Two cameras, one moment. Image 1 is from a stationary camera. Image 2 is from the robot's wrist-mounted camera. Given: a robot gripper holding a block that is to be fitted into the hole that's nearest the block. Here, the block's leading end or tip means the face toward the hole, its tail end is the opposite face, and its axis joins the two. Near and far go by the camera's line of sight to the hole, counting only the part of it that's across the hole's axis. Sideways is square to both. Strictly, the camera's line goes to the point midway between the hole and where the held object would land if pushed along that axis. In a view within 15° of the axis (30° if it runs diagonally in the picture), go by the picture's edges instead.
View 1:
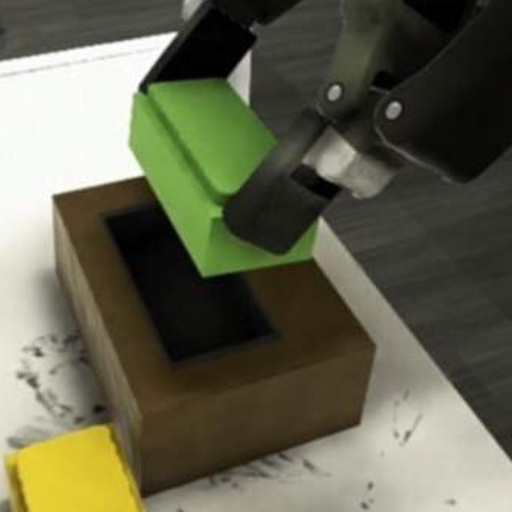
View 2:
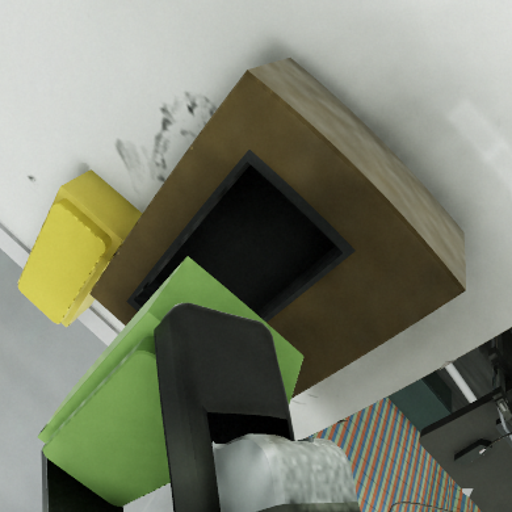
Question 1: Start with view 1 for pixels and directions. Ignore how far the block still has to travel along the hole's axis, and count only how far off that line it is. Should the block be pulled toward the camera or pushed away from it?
pushed
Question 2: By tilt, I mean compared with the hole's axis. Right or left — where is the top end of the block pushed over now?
It is pushed over to the right.
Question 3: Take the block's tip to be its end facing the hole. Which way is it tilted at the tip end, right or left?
left
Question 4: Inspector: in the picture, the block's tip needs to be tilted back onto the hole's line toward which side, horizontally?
Right
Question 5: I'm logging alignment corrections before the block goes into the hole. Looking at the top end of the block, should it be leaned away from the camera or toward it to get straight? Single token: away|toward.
toward
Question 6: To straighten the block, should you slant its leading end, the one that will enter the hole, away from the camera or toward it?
away
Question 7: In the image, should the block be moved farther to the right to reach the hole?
No
